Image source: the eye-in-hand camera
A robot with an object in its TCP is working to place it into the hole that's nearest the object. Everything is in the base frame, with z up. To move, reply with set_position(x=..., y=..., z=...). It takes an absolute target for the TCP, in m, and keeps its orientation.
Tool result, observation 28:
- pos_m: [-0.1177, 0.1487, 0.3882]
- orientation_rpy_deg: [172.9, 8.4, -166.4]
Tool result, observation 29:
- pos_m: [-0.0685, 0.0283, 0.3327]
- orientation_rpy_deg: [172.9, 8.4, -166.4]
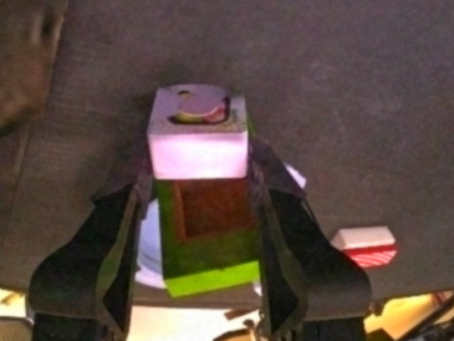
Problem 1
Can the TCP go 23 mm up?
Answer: set_position(x=-0.0685, y=0.0283, z=0.3557)
